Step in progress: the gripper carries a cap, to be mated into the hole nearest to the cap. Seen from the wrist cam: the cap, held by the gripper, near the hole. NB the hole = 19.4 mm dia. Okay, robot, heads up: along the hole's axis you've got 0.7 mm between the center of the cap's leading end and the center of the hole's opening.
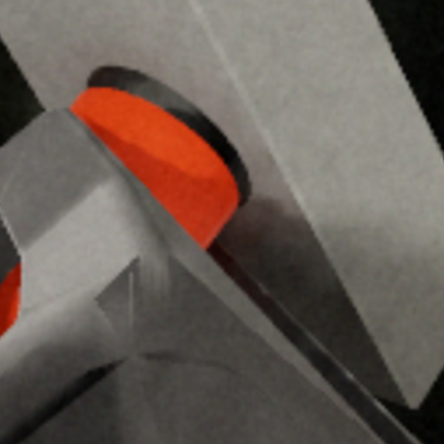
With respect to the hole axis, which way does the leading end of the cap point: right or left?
left
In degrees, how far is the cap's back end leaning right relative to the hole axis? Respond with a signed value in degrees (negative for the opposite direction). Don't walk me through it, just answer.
4
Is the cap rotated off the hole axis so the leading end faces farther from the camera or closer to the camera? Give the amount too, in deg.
0°
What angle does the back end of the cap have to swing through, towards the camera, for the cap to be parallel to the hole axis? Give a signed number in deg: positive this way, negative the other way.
0
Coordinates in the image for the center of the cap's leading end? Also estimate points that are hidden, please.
(155, 153)
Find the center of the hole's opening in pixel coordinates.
(166, 138)
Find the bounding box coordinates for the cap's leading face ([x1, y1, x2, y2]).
[75, 87, 238, 216]
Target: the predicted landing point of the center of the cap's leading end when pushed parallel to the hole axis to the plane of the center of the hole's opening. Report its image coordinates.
(159, 147)
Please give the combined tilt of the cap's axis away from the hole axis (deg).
4°
